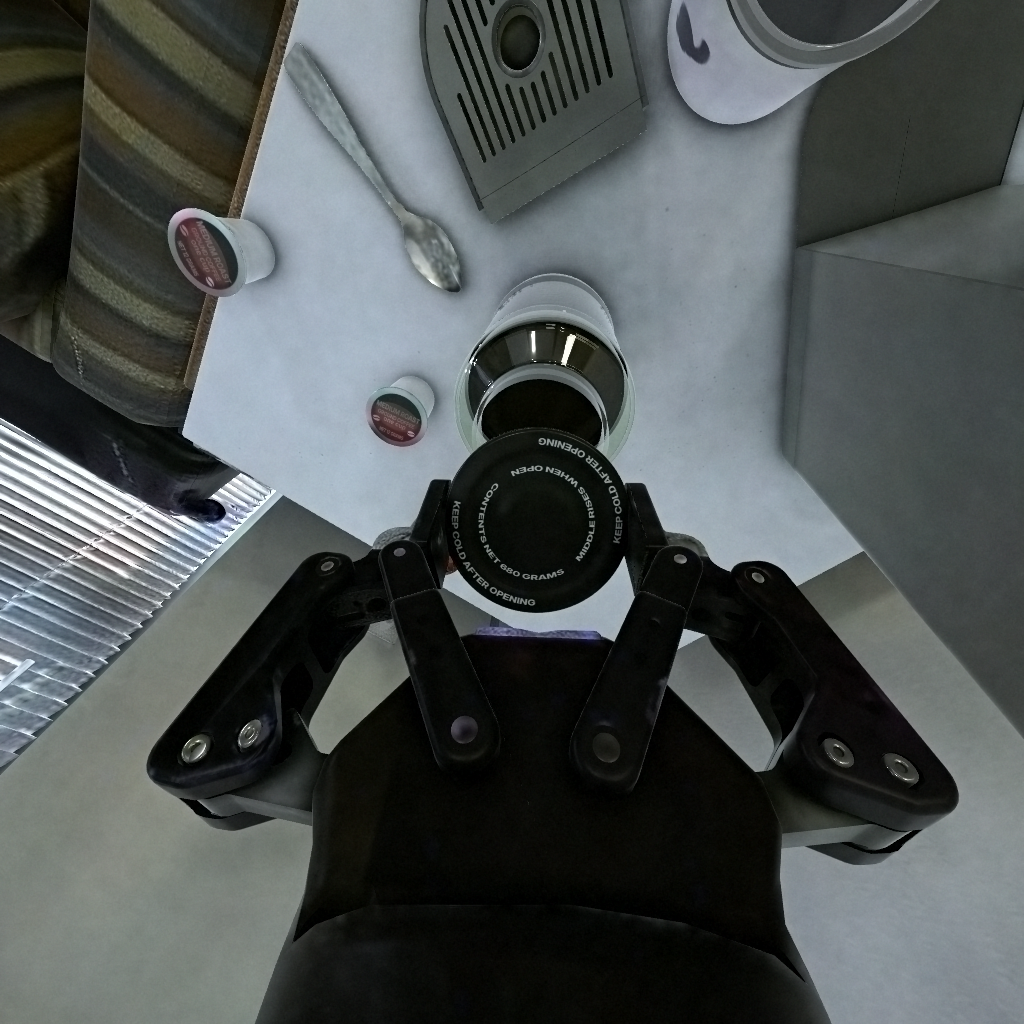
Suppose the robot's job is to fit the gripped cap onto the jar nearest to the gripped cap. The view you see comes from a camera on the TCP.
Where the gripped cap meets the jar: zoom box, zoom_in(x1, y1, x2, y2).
zoom_in(340, 280, 750, 690)
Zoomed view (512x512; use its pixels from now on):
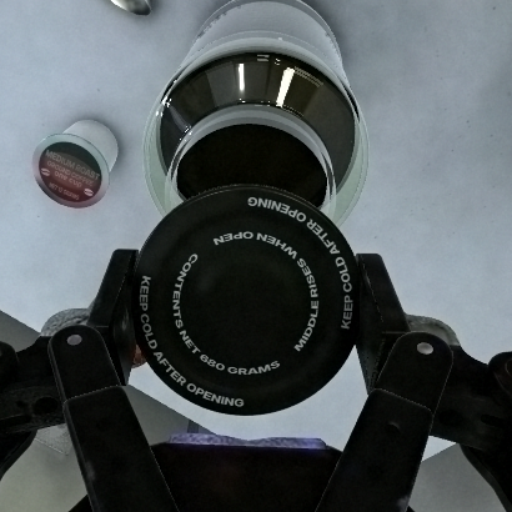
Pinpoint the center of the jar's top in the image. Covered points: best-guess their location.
(248, 202)
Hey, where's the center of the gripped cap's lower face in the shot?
(244, 299)
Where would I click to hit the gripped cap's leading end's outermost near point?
(255, 184)
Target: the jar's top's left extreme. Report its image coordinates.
(163, 194)
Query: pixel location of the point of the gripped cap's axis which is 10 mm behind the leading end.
(245, 305)
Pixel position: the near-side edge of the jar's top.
(257, 116)
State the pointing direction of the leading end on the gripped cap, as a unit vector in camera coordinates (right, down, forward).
[0.04, -0.15, 0.99]
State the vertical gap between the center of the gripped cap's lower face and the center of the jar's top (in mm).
42.2 mm
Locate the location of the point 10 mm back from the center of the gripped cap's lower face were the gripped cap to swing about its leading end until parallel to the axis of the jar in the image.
(242, 320)
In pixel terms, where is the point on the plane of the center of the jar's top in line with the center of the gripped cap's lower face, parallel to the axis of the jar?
(251, 229)
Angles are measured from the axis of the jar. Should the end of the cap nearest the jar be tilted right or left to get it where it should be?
right
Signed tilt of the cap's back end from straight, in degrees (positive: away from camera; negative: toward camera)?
-27°
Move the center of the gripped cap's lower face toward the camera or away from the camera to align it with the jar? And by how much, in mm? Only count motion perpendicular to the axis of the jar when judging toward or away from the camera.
toward, 10.4 mm
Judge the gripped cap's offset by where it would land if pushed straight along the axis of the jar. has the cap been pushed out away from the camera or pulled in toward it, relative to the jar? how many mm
pushed out away from the camera, 10.4 mm
